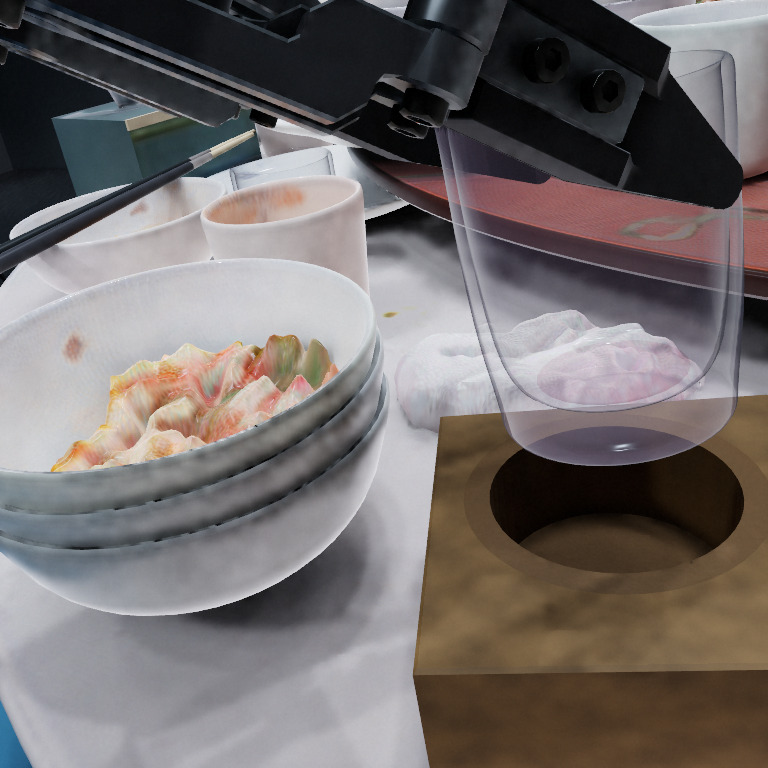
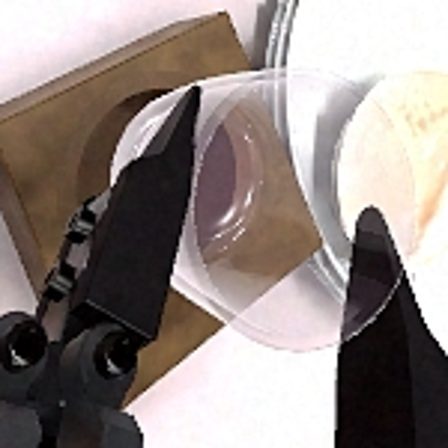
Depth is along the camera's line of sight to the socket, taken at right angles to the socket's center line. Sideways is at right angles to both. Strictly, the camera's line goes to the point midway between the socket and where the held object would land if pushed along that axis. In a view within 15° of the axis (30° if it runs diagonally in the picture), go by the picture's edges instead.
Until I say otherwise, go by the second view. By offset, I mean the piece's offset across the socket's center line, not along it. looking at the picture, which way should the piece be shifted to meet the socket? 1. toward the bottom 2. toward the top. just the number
1
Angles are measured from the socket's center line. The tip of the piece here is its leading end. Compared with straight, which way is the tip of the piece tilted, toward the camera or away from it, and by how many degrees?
Away from the camera, 6°
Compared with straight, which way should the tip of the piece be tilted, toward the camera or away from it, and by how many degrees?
Toward the camera, 6°
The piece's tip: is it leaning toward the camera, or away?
away
